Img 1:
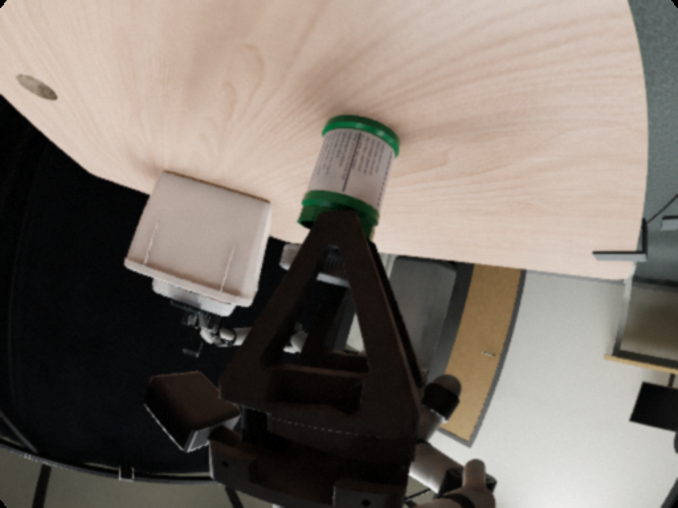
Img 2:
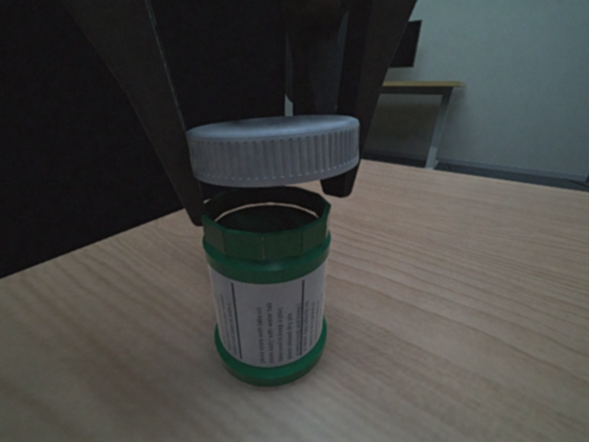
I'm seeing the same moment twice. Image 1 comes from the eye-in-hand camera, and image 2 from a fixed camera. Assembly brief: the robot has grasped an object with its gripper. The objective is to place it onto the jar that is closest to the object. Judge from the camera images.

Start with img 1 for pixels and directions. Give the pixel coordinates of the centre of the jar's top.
(334, 232)
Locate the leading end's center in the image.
(328, 258)
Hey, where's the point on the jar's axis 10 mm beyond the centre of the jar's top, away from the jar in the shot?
(328, 253)
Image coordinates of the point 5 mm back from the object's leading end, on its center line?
(325, 269)
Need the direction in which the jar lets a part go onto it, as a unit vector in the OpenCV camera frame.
[0.27, -0.96, 0.09]
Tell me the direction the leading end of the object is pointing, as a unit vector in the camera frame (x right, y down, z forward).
[0.26, -0.95, 0.17]
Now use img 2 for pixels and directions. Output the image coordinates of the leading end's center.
(276, 161)
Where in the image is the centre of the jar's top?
(267, 204)
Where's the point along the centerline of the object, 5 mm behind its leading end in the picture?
(274, 141)
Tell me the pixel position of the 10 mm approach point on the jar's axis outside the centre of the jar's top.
(265, 168)
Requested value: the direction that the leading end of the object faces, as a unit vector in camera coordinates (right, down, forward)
[0.06, 0.90, 0.43]
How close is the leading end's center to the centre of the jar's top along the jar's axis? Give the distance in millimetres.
11.9 mm
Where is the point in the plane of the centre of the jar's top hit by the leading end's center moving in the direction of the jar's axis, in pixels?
(277, 204)
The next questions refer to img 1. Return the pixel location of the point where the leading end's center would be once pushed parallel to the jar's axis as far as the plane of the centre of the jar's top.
(335, 233)
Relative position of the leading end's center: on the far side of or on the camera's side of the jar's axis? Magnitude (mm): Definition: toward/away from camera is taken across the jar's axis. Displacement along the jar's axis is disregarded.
2.7 mm to the far side
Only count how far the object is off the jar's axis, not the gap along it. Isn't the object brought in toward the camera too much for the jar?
No
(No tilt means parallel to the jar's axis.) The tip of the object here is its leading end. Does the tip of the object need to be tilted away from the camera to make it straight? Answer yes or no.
no
